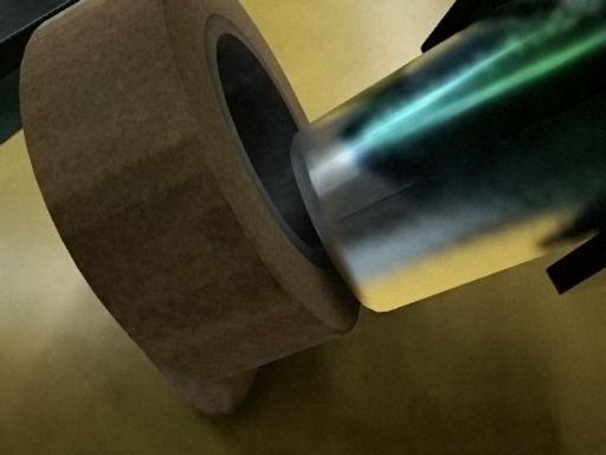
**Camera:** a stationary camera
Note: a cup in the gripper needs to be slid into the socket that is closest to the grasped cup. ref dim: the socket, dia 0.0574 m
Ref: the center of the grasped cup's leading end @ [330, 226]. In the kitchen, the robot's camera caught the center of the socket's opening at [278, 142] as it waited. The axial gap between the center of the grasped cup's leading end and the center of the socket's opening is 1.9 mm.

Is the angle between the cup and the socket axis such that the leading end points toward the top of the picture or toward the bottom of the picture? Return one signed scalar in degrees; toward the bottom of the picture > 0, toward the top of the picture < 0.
2.7
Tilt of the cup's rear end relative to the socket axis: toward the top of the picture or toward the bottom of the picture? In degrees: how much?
up, 2.7°
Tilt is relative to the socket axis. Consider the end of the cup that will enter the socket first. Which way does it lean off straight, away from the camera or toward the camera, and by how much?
Toward the camera, 3.1°
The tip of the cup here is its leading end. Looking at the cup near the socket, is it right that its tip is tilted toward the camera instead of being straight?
Yes
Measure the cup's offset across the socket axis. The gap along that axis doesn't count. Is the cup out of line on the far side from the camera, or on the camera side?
On the far side from the camera, 7.7 mm.
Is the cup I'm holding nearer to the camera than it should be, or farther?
It's farther than it should be.
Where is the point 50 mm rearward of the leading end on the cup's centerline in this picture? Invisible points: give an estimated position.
[513, 138]
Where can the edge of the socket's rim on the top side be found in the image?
[231, 33]
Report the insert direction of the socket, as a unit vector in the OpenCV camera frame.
[-0.89, 0.38, 0.26]
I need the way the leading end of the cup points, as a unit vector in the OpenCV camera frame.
[-0.88, 0.43, 0.21]
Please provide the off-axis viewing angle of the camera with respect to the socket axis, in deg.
76.2°
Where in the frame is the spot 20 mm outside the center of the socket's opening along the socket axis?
[352, 108]
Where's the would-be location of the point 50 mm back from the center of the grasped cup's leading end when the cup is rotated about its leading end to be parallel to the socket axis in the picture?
[519, 147]
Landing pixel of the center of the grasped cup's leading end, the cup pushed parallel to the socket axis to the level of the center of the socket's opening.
[324, 228]
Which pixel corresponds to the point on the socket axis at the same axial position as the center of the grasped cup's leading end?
[285, 139]
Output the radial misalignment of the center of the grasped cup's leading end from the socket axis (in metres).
0.0258 m
